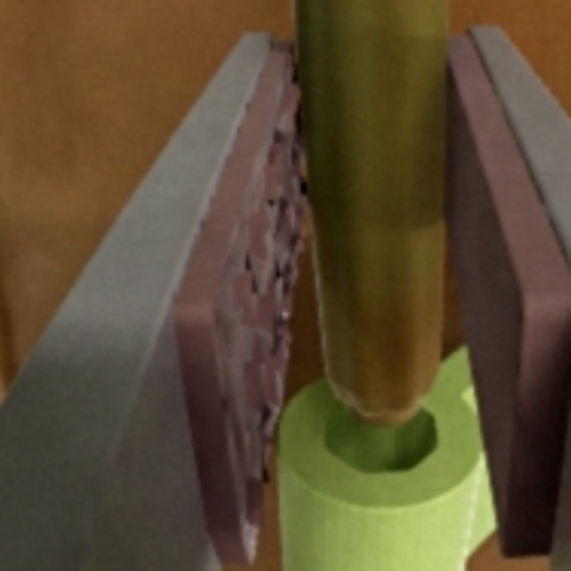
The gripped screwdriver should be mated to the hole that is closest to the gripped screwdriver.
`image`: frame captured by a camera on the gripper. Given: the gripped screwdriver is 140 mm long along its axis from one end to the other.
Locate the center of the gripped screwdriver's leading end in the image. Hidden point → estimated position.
(383, 407)
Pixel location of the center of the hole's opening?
(380, 431)
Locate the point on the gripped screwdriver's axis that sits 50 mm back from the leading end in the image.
(372, 63)
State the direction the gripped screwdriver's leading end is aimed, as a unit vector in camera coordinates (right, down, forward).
[0.03, 0.84, 0.54]
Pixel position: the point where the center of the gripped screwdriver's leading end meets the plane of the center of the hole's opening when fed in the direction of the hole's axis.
(381, 449)
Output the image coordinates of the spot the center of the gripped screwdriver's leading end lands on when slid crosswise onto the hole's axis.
(383, 389)
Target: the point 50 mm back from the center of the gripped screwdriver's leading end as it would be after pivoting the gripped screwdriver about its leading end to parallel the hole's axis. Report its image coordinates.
(403, 48)
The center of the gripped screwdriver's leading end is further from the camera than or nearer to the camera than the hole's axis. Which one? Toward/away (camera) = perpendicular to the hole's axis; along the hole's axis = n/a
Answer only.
nearer
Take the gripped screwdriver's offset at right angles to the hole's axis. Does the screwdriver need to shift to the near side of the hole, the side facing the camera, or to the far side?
far
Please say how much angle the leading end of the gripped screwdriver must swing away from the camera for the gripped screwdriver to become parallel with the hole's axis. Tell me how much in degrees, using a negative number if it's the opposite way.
-4.9
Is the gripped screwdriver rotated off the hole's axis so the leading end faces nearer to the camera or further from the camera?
further
